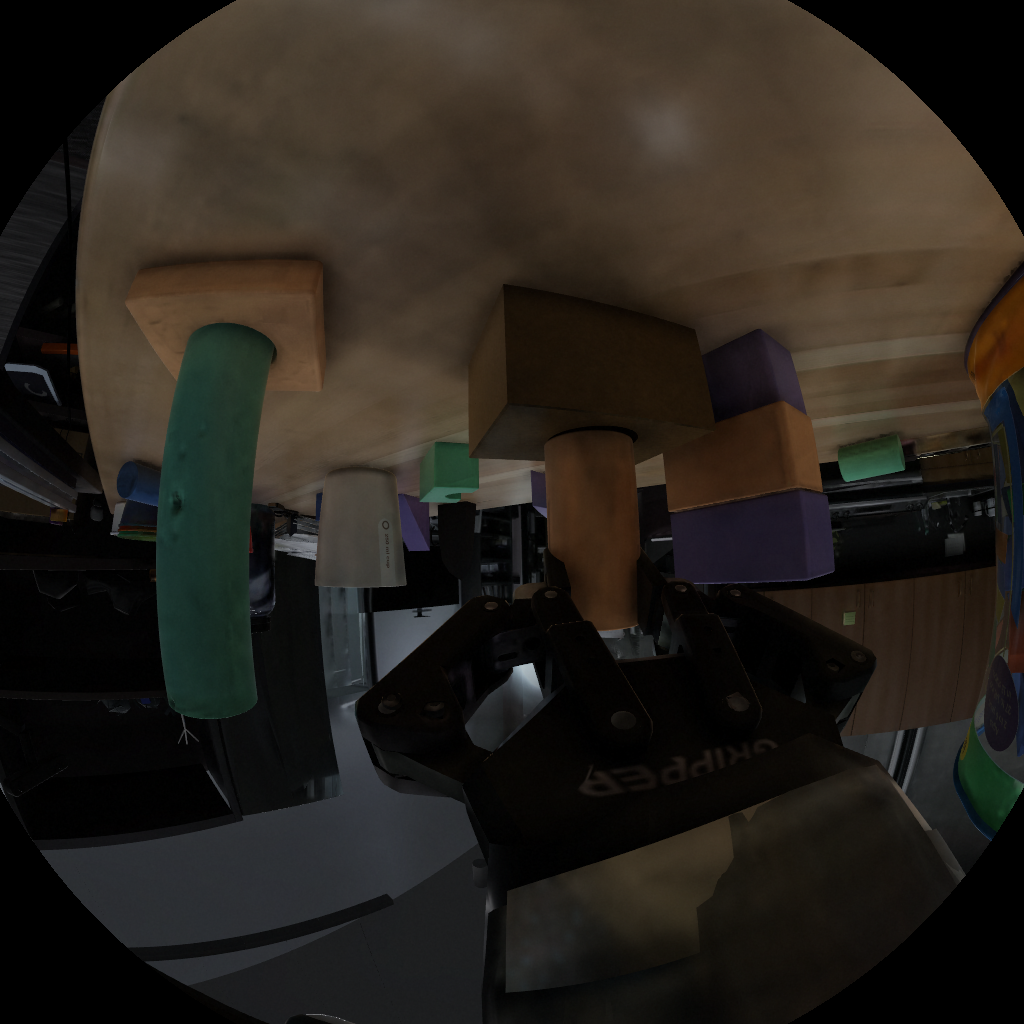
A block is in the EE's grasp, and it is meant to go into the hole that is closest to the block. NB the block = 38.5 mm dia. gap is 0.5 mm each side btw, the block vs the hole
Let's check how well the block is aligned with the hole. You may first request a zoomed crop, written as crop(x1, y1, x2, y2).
crop(470, 340, 780, 650)
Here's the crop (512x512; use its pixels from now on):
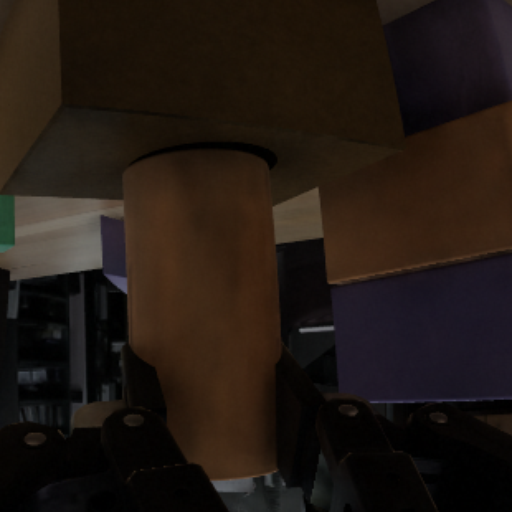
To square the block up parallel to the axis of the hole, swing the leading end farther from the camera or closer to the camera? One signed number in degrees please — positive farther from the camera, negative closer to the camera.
0
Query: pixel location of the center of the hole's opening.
x=202, y=167
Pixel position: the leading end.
x=195, y=171
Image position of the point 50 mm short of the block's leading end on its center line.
x=205, y=366
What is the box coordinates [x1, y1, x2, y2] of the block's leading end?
[122, 147, 267, 191]
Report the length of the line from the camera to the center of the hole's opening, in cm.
17.1 cm
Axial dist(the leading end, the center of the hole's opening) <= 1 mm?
yes
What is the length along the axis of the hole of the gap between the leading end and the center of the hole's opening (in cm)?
0.05 cm
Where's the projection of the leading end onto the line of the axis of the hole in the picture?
x=202, y=168
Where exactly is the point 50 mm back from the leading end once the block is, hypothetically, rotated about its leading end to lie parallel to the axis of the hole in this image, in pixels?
x=208, y=366
